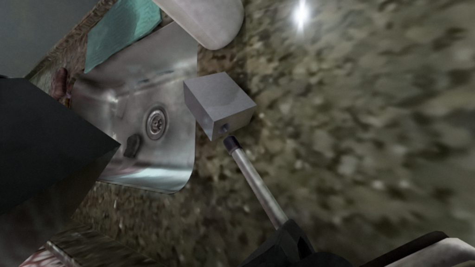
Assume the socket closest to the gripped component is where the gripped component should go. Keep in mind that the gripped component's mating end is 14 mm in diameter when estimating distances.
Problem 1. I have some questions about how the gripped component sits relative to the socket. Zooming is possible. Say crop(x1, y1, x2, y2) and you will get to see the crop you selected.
crop(180, 90, 280, 190)
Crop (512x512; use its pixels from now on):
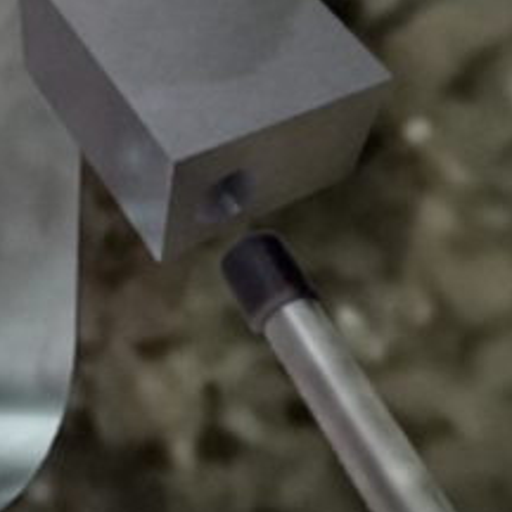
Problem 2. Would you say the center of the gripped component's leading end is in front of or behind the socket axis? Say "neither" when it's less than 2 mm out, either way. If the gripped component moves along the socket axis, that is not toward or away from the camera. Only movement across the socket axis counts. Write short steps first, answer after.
Leading end at (249, 252), socket at (228, 196)
Gap along the axis ≈ 9.0 mm
Pushed straight in, it lands at (225, 219)
Its miss has a component of 16.4 px away from the viewer
Scale that way ≈ 2.27 px/mm
Offset = 16.4 / 2.27 = 7.2 mm
So: behind
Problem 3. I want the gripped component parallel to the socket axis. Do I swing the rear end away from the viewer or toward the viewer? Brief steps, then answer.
If it were straight, the gripped component would be seen about 67° from end-on
It's seen about 57° from end-on
Its rear end leans 67 - 57 = 10° toward the viewer, so its leading end points away from the viewer
So: away
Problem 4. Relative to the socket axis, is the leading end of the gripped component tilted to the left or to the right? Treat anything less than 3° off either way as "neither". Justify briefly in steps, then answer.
Leading end at (249, 252)
50 mm back along its center line: (383, 473)
If it were straight, that would be at (410, 465)
The difference has a component of 24.8 px to the left
At about 6.0 px/mm, that's 24.8 / 6.0 = 4.1 mm
Its rear end leans asin(4.1 / 50) = 5° that way, so its leading end points to the right
So: right
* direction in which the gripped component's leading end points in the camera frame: [-0.46, -0.69, 0.55]
